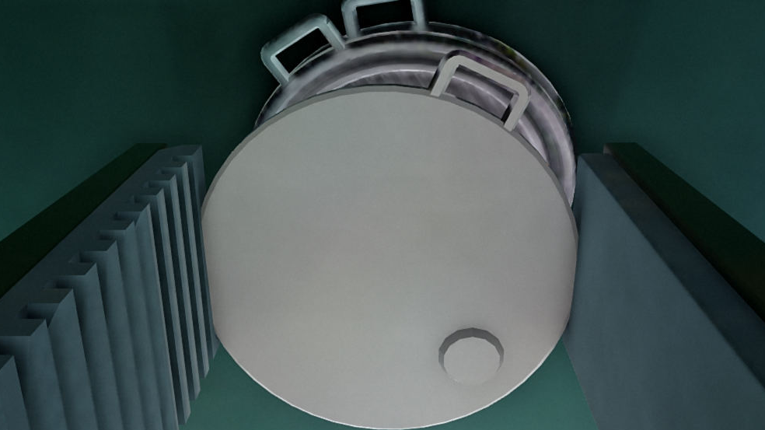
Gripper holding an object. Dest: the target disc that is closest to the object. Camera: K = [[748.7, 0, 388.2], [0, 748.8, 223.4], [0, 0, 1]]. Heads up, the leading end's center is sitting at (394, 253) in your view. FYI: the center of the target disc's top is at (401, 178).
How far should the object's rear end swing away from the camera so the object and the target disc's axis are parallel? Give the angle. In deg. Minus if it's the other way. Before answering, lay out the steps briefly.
Leading end at (394, 253)
10 mm back along its center line: (391, 298)
If it were straight, that would be at (390, 316)
The difference has a component of 16.0 px toward the camera
At about 7.46 px/mm, that's 16.0 / 7.46 = 2.1 mm
Its rear end leans asin(2.1 / 10) = 12° that way, so its leading end points away from the camera
Answer: 12
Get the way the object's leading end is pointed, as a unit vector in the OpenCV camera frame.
[0.04, -0.41, 0.91]
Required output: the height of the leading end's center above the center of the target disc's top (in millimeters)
15.3 mm
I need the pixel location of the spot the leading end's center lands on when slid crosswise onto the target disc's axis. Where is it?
(396, 254)
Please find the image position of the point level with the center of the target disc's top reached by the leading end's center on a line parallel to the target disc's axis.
(399, 177)
